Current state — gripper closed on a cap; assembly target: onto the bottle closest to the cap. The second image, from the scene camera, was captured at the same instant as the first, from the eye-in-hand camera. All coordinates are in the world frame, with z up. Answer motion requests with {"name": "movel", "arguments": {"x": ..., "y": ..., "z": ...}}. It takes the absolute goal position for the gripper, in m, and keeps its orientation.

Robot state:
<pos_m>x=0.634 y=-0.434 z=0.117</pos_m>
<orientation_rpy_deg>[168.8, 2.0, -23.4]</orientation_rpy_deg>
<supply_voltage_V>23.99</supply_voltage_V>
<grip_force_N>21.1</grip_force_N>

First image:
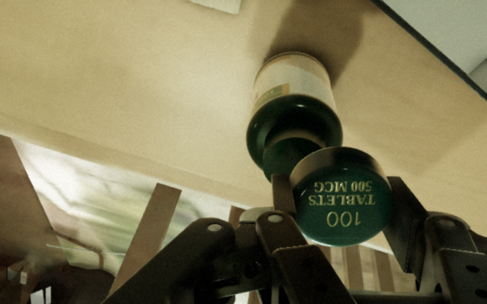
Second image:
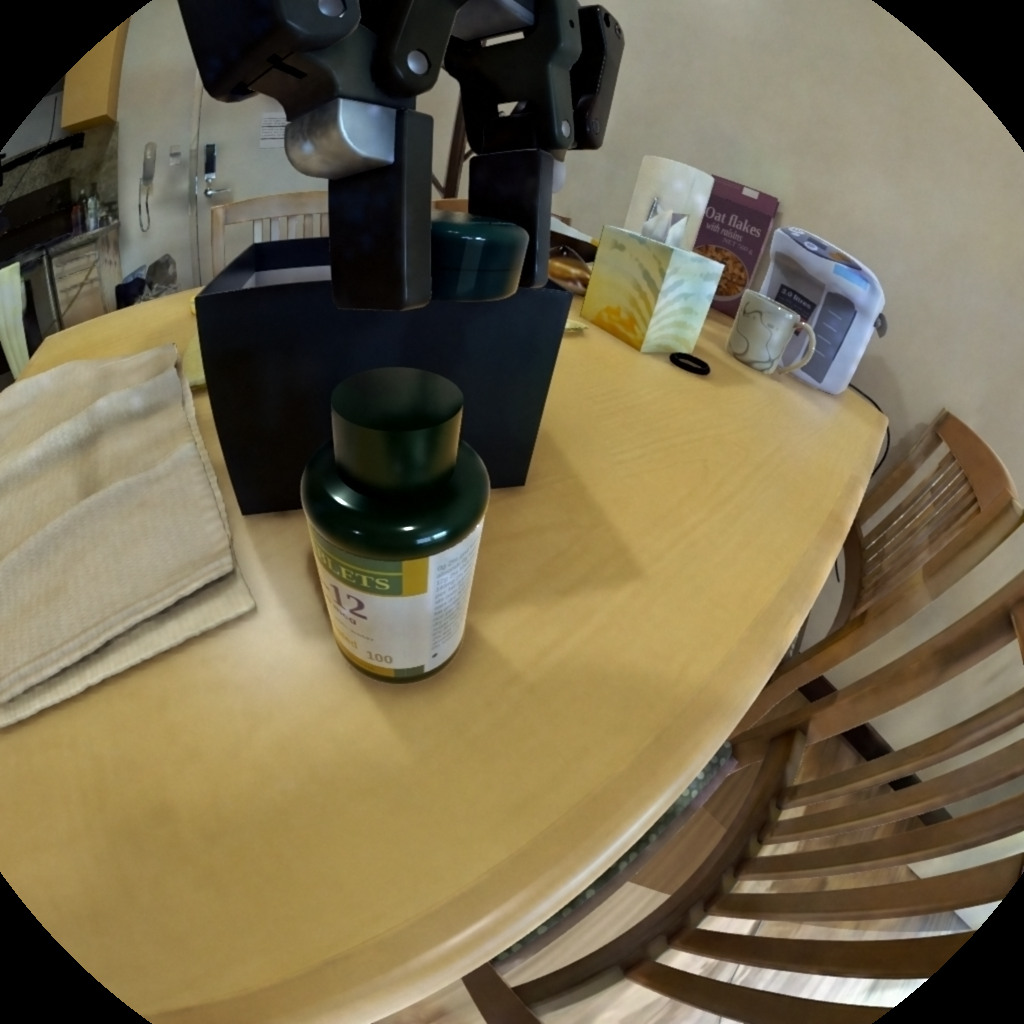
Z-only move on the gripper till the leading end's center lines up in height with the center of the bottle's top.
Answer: {"name": "movel", "arguments": {"x": 0.634, "y": -0.434, "z": 0.093}}
